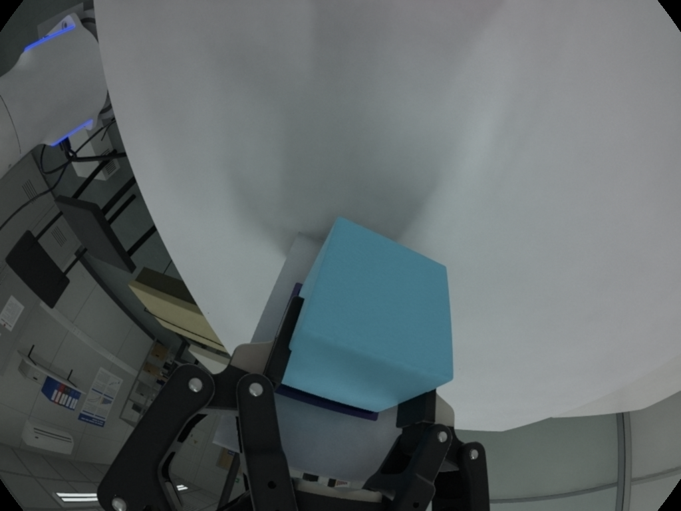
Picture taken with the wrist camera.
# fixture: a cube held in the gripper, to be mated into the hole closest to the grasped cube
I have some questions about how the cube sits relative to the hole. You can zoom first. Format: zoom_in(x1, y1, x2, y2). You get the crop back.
zoom_in(220, 210, 430, 420)
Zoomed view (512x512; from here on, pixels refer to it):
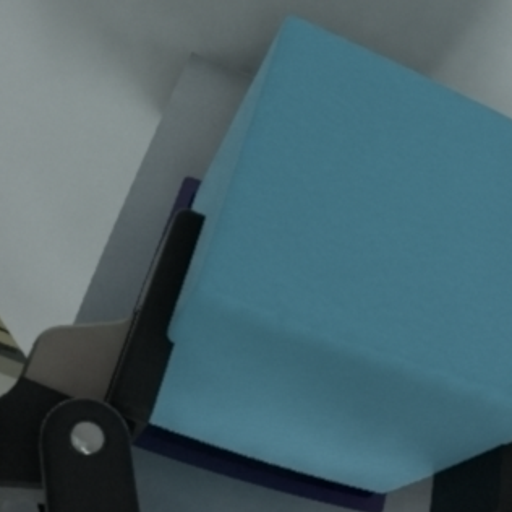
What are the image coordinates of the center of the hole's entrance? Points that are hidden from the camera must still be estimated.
(277, 341)
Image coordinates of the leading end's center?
(285, 336)
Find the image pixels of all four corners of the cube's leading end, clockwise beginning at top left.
(199, 186), (411, 272), (384, 495), (118, 412)
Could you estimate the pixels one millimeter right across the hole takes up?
4.1
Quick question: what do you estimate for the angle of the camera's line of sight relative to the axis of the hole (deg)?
23.8 deg
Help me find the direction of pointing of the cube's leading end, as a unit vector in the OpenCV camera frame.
[-0.37, 0.62, 0.69]
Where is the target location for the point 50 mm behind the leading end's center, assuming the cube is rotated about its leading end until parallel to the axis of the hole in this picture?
(375, 247)
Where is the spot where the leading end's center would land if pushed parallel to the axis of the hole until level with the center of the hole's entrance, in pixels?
(278, 344)
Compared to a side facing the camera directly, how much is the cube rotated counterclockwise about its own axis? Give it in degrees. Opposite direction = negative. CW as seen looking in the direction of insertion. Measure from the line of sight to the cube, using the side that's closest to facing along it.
28.6
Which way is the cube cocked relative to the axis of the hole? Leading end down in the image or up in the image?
down
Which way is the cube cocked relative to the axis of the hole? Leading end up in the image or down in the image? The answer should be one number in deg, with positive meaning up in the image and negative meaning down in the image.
-5.0
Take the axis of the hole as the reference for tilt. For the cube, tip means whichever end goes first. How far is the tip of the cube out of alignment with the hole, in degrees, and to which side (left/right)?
4.3 degrees, left
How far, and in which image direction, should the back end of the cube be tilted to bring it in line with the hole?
4.3° to the left
